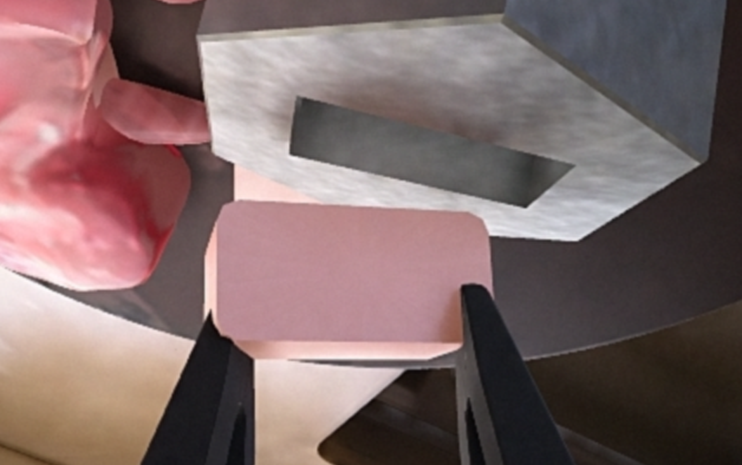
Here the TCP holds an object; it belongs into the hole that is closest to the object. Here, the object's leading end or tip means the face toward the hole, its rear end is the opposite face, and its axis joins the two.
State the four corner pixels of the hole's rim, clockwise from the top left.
(295, 95), (578, 163), (523, 211), (288, 154)

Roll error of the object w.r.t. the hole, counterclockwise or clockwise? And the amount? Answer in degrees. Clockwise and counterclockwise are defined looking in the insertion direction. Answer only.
Clockwise, 8°

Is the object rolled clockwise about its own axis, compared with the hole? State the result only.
Yes

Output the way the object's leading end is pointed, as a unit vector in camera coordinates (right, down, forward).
[-0.02, -0.98, 0.20]

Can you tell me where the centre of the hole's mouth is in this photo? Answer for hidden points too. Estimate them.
(420, 158)

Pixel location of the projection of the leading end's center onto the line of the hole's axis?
(405, 234)

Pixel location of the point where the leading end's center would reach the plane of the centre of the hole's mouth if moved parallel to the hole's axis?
(355, 153)

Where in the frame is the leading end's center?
(339, 226)

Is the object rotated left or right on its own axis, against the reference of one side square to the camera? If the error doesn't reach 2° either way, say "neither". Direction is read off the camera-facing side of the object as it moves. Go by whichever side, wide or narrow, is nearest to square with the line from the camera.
Right

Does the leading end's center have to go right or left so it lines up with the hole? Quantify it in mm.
Right, 10 mm

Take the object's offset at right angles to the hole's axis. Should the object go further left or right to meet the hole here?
right

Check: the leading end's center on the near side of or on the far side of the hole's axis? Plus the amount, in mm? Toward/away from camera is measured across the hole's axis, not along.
Far side, 3 mm

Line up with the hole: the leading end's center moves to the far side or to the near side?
Near side

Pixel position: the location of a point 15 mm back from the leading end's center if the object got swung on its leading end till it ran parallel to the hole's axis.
(317, 322)

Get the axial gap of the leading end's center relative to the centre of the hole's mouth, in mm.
12 mm

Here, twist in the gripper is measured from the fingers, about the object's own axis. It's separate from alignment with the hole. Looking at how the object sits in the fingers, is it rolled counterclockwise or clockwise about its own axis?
Clockwise

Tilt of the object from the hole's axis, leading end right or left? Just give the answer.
Left

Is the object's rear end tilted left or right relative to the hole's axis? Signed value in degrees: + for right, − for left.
+14
